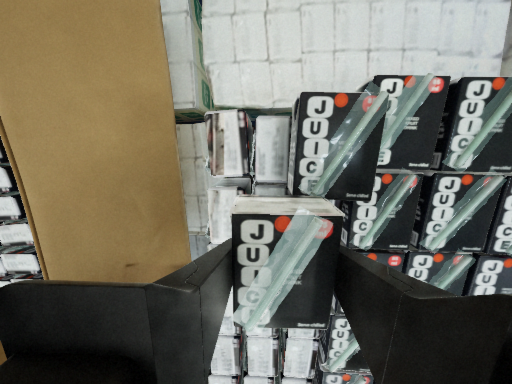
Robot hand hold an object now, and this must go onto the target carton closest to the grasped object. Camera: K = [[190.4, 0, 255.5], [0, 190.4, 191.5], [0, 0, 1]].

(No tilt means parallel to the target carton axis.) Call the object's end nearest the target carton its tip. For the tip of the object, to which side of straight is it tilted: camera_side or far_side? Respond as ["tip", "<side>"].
["tip", "camera_side"]
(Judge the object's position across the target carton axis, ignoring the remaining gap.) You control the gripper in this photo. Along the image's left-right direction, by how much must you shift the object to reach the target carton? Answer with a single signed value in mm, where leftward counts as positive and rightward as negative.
+2 mm
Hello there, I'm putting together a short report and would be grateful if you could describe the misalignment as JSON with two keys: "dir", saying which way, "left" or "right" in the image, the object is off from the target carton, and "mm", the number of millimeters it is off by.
{"dir": "right", "mm": 2}
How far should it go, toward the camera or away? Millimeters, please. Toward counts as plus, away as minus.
+3 mm
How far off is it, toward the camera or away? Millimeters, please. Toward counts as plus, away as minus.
-3 mm
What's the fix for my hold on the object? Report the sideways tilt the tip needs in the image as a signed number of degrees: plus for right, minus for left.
2°
